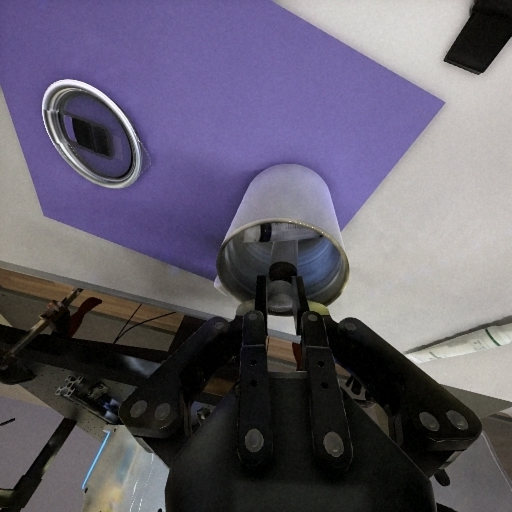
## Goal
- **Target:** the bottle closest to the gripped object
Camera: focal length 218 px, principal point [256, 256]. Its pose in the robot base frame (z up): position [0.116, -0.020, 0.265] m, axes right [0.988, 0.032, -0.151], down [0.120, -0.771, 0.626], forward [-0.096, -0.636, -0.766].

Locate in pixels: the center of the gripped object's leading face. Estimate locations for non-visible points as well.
[279, 289]

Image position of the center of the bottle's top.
[281, 284]

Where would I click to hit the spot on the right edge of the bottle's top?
[292, 285]

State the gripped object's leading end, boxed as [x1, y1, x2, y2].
[265, 280, 293, 298]

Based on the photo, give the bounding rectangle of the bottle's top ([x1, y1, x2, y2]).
[271, 277, 292, 291]

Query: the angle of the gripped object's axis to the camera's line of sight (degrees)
48

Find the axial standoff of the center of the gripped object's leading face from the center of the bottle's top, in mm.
4.8

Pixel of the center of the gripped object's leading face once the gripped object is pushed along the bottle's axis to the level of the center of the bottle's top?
[279, 285]

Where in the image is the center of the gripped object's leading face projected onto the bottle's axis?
[281, 289]

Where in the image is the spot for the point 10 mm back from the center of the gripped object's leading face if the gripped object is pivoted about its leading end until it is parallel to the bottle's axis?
[278, 299]

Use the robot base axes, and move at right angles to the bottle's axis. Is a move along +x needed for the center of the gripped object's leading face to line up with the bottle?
Yes

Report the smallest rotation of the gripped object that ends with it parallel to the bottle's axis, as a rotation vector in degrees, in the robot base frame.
[0, -6, 0]

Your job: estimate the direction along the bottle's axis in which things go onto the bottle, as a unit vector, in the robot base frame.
[0.00, 0.00, -1.00]

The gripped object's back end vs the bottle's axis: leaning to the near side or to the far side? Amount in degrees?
0°

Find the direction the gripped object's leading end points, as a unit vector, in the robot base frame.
[-0.11, 0.00, -0.99]

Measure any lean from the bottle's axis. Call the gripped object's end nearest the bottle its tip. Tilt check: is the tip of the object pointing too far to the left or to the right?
left
